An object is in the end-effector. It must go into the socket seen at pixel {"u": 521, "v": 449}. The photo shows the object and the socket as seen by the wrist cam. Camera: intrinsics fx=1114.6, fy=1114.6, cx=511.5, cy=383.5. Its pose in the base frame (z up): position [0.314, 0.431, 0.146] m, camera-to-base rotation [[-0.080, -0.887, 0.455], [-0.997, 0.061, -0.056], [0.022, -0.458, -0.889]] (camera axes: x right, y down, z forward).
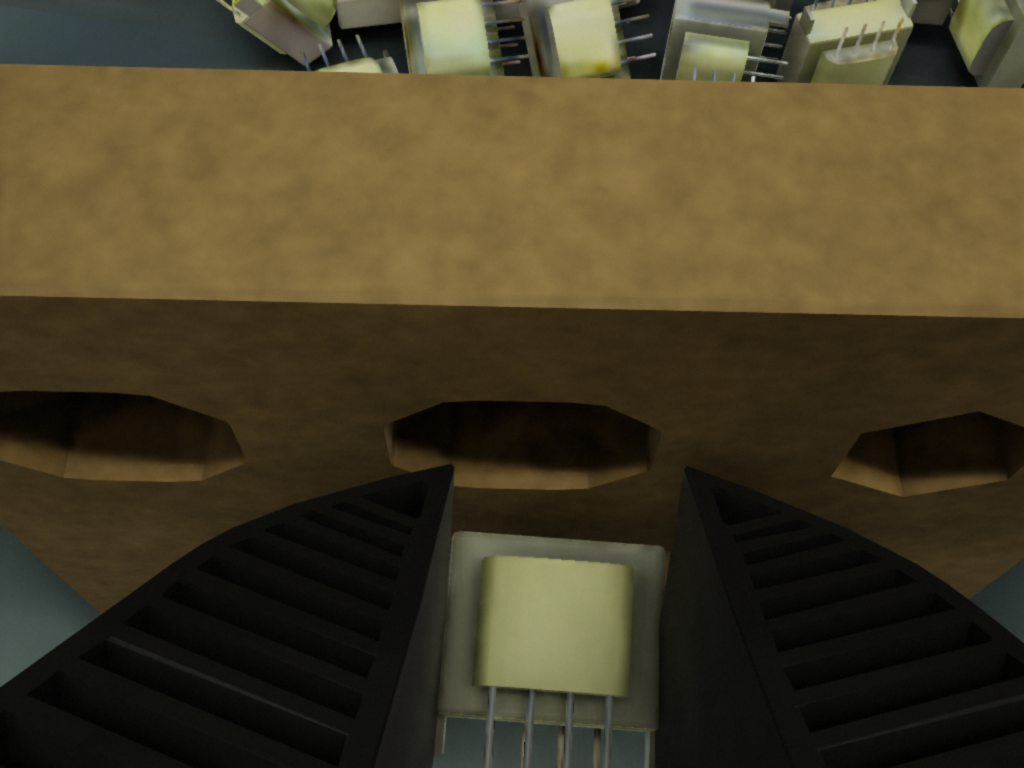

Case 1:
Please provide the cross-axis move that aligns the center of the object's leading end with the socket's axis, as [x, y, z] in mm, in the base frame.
[0.3, 3.4, 11.7]

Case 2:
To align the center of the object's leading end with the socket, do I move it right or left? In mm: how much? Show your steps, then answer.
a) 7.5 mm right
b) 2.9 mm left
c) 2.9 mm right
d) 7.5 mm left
Leading end at (557, 543), socket at (521, 449)
Gap along the axis ≈ 3.5 mm
Pushed straight in, it lands at (557, 505)
Its miss has a component of 35.9 px right
Scale that way ≈ 12.31 px/mm
Offset = 35.9 / 12.31 = 2.9 mm
So: b

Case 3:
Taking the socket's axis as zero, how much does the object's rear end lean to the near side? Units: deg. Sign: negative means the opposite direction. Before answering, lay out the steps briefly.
Leading end at (557, 543)
10 mm back along its center line: (550, 665)
If it were straight, that would be at (558, 662)
The difference has a component of 4.8 px to the far side
At about 2.9 px/mm, that's 4.8 / 2.9 = 1.7 mm
Its rear end leans asin(1.7 / 10) = 10° that way, so its leading end points to the near side
So: -10

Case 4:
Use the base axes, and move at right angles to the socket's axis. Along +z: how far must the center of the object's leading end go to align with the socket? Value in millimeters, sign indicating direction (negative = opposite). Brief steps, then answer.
Move right ≈ -2.9 mm, along [-0.10, -0.99, 0.04]
Move to the far side ≈ -11.8 mm, along [0.00, -0.04, -1.00]
z: -2.9 × 0.04 + -11.8 × -1.0 = 11.7 mm
So: 11.7

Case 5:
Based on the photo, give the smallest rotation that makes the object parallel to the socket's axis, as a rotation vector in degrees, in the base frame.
[1, 10, 3]

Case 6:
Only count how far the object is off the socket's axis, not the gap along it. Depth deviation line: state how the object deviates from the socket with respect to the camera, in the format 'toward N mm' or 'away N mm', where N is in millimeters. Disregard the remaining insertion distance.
away 11.8 mm

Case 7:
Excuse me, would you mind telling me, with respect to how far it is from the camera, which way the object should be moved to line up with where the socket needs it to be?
Nearer the camera

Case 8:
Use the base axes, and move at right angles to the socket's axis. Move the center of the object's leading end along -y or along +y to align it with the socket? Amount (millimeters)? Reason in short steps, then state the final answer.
Move right ≈ -2.9 mm, along [-0.10, -0.99, 0.04]
Move to the far side ≈ -11.8 mm, along [0.00, -0.04, -1.00]
y: -2.9 × -0.99 + -11.8 × -0.04 = 3.3 mm
So: +y, 3.3 mm

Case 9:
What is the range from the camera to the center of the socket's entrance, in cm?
8.6 cm

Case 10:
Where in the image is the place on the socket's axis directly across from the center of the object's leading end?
(521, 491)
